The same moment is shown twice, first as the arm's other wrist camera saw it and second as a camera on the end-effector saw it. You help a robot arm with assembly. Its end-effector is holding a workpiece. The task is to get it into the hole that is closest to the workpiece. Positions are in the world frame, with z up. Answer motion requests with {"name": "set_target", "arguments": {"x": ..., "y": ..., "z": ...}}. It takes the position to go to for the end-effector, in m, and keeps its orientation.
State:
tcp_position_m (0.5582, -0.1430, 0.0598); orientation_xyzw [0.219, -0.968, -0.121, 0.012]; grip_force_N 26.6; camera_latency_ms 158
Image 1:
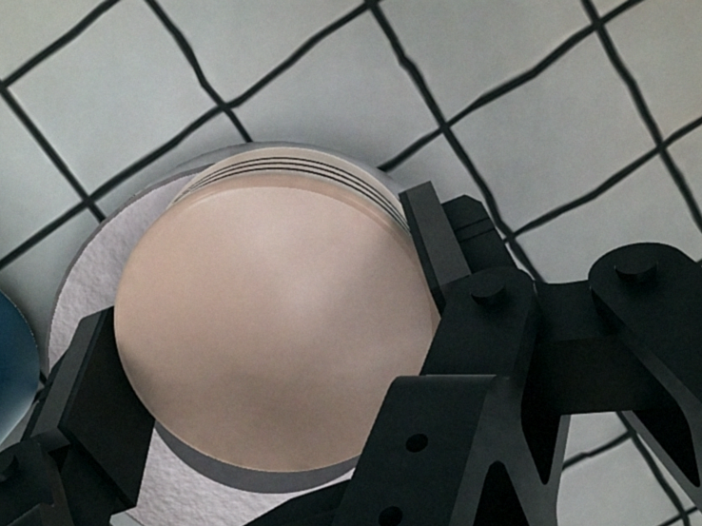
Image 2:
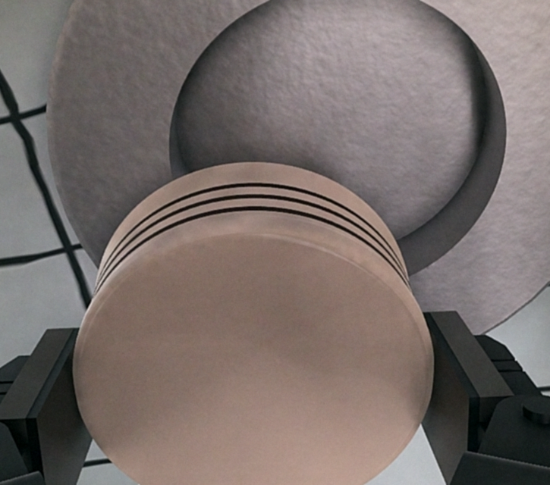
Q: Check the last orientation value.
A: [0.219, -0.968, -0.121, 0.012]
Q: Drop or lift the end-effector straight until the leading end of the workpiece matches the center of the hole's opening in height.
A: {"name": "set_target", "arguments": {"x": 0.5582, "y": -0.1430, "z": 0.0460}}
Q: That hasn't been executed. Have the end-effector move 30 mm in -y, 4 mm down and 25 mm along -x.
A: {"name": "set_target", "arguments": {"x": 0.5332, "y": -0.1730, "z": 0.0558}}
